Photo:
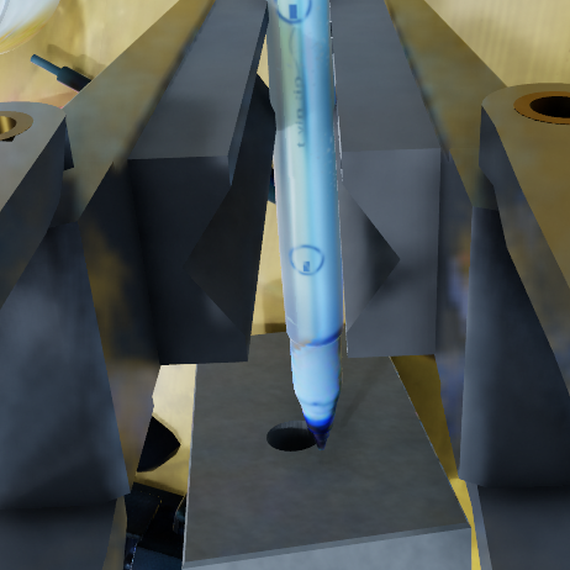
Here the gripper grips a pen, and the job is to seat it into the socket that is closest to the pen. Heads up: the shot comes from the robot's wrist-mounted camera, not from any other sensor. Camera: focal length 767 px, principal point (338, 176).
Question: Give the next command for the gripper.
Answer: Tilt the pen's rear end 12° away from the viewer, pivoting on its leading end. Shift the pen 5 mm to the left and 8 mm away from the viewer. Then push it straight in.
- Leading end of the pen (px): (321, 449)
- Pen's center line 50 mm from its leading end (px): (309, 219)
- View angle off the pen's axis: 45°
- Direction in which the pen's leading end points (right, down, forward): [0.03, 0.90, 0.43]
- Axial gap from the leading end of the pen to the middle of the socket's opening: 2 mm
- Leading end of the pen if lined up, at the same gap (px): (293, 427)
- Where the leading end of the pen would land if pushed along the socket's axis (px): (321, 457)
